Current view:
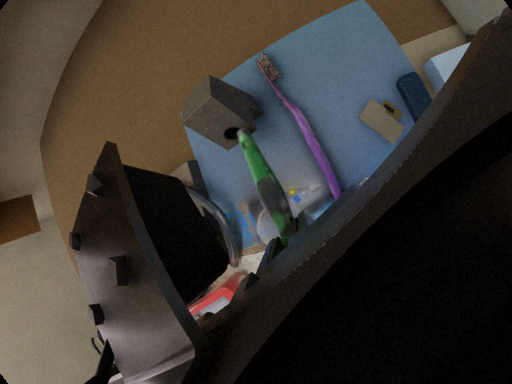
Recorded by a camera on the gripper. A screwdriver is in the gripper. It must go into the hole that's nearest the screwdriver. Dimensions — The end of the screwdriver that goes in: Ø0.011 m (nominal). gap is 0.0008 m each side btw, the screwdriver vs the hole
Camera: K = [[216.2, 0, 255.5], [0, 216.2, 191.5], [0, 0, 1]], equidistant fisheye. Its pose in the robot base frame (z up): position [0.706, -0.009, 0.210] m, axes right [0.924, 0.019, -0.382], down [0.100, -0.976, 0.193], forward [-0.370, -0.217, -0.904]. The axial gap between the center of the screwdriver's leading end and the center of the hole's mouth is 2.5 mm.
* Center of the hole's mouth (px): [232, 133]
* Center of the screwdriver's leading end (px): [242, 131]
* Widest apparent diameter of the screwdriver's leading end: 13 px
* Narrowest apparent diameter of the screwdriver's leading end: 9 px
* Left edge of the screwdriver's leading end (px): [236, 133]
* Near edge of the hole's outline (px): [231, 127]
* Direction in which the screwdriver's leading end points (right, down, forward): [-0.34, -0.78, 0.52]
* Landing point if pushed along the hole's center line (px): [241, 129]
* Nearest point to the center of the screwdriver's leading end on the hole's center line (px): [233, 135]

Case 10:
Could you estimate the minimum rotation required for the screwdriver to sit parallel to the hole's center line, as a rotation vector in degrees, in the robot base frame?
[1, -5, -7]

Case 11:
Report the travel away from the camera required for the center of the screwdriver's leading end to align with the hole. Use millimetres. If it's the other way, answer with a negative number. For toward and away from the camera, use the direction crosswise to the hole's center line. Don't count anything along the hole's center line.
2.1

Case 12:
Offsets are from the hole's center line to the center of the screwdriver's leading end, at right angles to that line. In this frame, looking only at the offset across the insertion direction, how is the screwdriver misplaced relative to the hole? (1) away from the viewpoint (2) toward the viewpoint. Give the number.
2

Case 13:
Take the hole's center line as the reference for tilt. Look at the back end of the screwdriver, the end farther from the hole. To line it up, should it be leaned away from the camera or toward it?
Away

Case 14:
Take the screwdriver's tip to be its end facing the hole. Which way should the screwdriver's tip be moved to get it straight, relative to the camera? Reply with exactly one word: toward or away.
toward

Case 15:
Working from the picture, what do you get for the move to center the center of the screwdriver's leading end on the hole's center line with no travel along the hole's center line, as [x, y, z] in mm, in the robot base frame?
[-6.8, -3.0, 1.7]

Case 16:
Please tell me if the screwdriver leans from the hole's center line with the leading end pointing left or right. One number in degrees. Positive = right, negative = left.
-9

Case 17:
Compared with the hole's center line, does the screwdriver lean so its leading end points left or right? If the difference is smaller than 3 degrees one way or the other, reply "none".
Left

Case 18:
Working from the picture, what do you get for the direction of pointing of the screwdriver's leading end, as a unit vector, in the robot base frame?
[-0.58, 0.65, -0.49]
